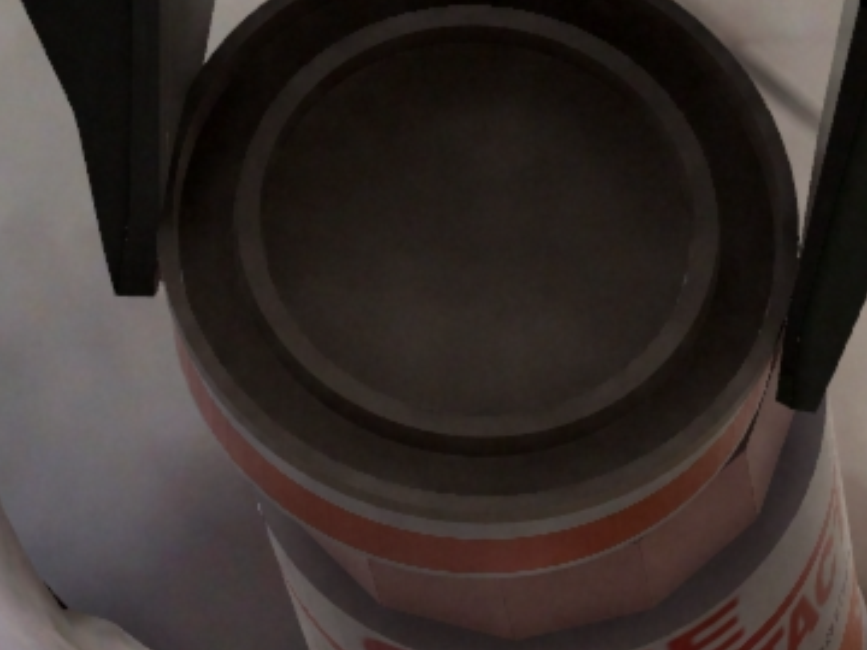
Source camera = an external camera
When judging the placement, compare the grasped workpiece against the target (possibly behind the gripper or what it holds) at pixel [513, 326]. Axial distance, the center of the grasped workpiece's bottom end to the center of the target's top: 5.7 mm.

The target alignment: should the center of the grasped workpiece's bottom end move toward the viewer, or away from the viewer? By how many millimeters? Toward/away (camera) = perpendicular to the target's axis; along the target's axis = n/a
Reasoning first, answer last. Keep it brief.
Lower end at (473, 298), target at (513, 326)
Gap along the axis ≈ 5.7 mm
Pushed straight on, it lands at (479, 322)
Its miss has a component of 12.6 px away from the viewer
Scale that way ≈ 7.83 px/mm
Offset = 12.6 / 7.83 = 1.6 mm
Final answer: 1.6 mm toward

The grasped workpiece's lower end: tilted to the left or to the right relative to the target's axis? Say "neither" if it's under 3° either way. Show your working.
Lower end at (473, 298)
20 mm back along its center line: (477, 217)
If it were straight, that would be at (451, 213)
The difference has a component of 24.3 px to the right
At about 9.2 px/mm, that's 24.3 / 9.2 = 2.6 mm
Its upper end leans asin(2.6 / 20) = 7° that way, so its lower end points to the left
Final answer: Left

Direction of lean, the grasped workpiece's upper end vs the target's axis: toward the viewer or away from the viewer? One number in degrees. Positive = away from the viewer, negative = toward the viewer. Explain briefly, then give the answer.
Lower end at (473, 298)
20 mm back along its center line: (477, 217)
If it were straight, that would be at (451, 213)
The difference has a component of 9.4 px toward the viewer
At about 8.01 px/mm, that's 9.4 / 8.01 = 1.2 mm
Its upper end leans asin(1.2 / 20) = 3° that way, so its lower end points away from the viewer
Final answer: -3
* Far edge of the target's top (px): (456, 98)
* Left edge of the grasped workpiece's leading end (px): (171, 355)
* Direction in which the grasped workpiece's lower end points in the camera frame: [0.00, 0.43, 0.90]
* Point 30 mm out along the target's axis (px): (482, 198)
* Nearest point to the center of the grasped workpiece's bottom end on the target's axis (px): (508, 303)
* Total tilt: 8°
